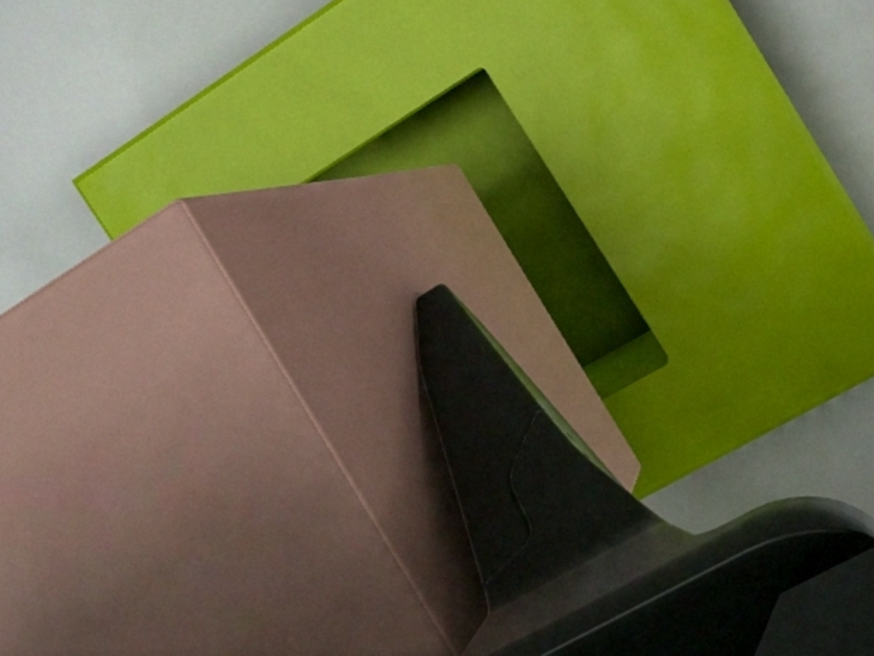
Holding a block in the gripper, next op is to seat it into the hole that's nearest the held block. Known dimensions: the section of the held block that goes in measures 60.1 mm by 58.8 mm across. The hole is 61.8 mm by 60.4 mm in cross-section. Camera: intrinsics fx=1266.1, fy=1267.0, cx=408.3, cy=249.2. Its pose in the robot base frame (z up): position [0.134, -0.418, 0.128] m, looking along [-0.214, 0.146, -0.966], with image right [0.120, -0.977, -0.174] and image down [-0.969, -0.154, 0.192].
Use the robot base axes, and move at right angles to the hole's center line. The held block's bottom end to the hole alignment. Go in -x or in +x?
+x
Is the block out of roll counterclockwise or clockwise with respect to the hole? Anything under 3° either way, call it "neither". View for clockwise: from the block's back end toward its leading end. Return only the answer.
neither
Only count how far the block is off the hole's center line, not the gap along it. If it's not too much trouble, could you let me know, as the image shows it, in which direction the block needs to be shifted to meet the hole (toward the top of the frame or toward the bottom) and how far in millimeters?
Toward the top of the frame, 14.0 mm
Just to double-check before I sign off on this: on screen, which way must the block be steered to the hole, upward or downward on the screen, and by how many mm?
Upward, 14.0 mm
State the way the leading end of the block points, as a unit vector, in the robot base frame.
[-0.09, -0.11, -0.99]
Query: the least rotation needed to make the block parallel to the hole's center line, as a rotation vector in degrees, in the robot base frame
[6, -5, 0]
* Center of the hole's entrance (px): x=428, y=304
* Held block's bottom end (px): x=401, y=399
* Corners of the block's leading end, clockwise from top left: x=180, y=337, x=458, y=160, x=643, y=467, x=346, y=624
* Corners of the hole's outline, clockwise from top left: x=197, y=249, x=483, y=63, x=671, y=361, x=378, y=524
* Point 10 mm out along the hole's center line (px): x=419, y=318
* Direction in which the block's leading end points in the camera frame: [0.27, -0.09, 0.96]
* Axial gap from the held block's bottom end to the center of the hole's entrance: 11.4 mm
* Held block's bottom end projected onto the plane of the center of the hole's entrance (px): x=412, y=380
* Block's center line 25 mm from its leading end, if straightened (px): x=371, y=450
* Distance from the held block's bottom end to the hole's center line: 14.3 mm
